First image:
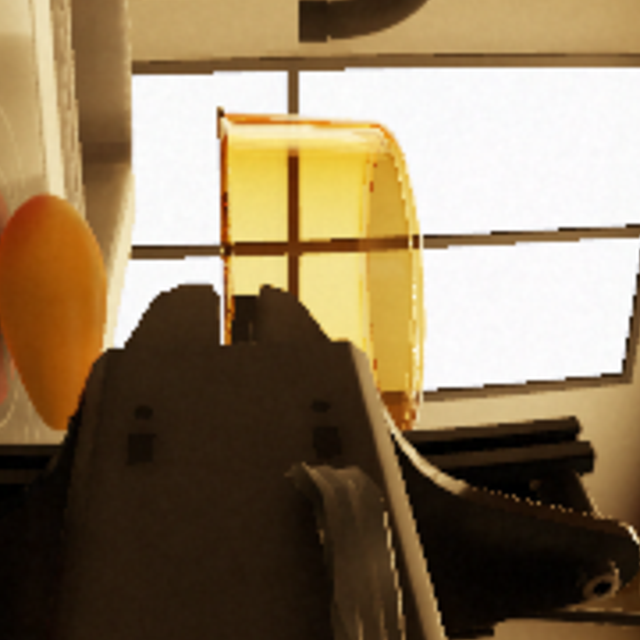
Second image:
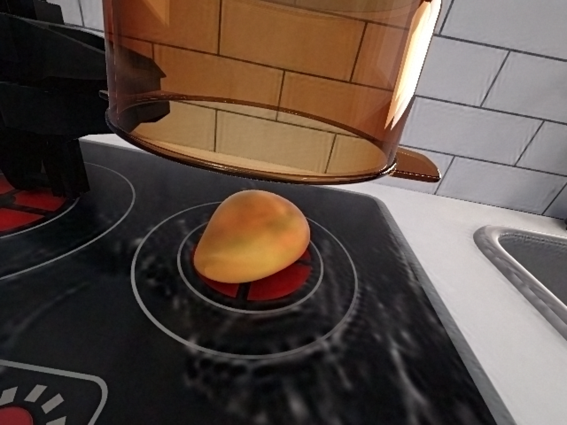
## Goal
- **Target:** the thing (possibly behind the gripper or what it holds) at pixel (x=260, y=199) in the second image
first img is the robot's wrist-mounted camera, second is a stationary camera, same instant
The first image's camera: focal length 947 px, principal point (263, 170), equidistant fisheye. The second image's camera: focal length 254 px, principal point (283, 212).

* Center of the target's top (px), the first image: (105, 293)
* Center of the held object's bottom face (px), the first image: (222, 297)
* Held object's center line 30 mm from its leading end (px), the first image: (355, 291)
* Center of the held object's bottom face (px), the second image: (262, 128)
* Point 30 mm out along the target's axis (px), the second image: (271, 118)
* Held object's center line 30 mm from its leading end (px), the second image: (277, 15)
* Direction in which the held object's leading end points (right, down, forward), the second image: [-0.17, 0.85, 0.50]
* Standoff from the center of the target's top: 26.5 mm
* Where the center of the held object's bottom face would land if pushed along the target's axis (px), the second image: (253, 199)
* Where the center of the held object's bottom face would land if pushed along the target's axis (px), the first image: (104, 300)

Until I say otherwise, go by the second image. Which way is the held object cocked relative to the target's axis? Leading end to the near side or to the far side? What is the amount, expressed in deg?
Far side, 0.2°

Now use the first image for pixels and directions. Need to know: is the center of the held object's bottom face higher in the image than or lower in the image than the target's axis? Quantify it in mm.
Lower, 1.7 mm
